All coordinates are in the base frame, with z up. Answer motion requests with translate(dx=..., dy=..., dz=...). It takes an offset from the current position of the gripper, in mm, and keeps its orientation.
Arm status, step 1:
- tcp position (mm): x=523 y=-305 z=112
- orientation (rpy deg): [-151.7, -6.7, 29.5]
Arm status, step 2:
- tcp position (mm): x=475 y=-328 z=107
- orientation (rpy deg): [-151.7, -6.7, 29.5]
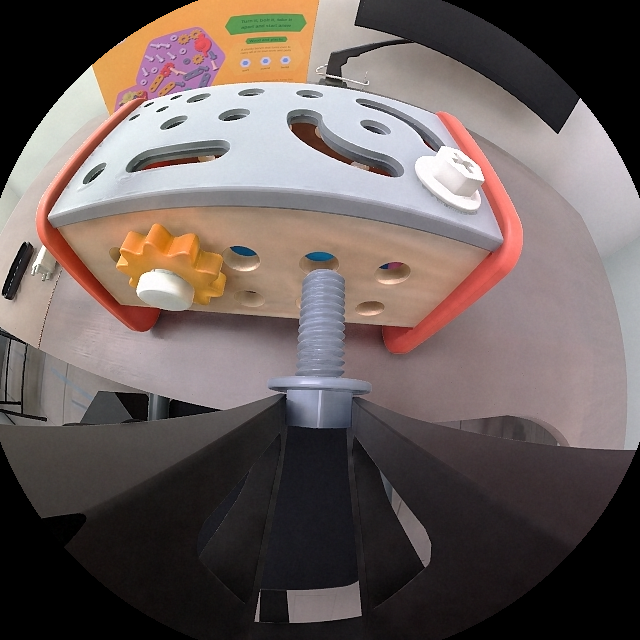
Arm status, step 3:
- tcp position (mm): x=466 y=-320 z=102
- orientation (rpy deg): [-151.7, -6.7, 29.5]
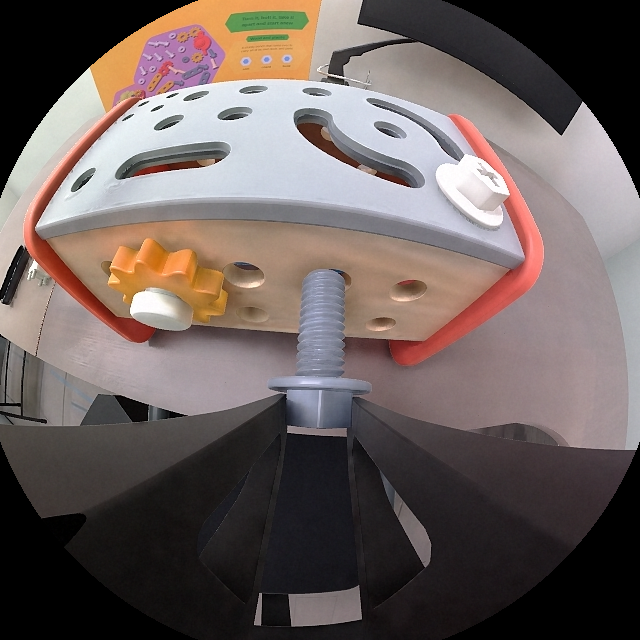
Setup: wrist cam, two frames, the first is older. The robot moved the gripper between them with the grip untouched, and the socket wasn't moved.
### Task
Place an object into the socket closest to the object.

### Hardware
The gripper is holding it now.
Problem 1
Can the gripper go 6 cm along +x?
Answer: translate(dx=60, dy=0, dz=0)

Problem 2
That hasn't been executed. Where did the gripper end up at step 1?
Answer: x=523 y=-305 z=112
